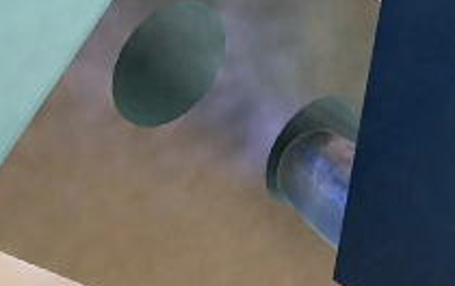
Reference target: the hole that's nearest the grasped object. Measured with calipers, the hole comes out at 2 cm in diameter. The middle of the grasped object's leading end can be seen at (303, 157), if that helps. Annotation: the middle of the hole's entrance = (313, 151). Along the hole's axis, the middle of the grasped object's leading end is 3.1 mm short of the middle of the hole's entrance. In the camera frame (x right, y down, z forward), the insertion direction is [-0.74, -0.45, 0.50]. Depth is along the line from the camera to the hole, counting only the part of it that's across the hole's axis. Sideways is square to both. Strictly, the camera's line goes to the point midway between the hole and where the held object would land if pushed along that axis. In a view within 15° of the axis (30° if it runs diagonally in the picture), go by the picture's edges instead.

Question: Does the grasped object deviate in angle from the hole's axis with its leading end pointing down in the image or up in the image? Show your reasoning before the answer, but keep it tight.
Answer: Leading end at (303, 157)
10 mm back along its center line: (342, 191)
If it were straight, that would be at (346, 187)
The difference has a component of 5.4 px down in the image
At about 6.47 px/mm, that's 5.4 / 6.47 = 0.8 mm
Its tail end leans asin(0.8 / 10) = 5° that way, so its leading end points up in the image
Final answer: Up
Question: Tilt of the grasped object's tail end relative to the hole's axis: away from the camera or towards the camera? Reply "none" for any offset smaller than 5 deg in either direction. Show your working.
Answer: If it were straight, the grasped object would be seen about 54° from end-on
It's seen about 53° from end-on
Its tail end leans 54 - 53 = 1° towards the camera, so its leading end points away from the camera
Final answer: none
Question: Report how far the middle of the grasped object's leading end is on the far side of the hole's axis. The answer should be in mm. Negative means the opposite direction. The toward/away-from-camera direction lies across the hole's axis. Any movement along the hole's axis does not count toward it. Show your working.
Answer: Leading end at (303, 157), hole at (313, 151)
Gap along the axis ≈ 3.1 mm
Pushed straight in, it lands at (290, 148)
Its miss has a component of 20.5 px towards the camera
Scale that way ≈ 3.74 px/mm
Offset = 20.5 / 3.74 = 5.5 mm
Final answer: -5.5
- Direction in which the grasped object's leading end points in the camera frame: [-0.69, -0.51, 0.51]
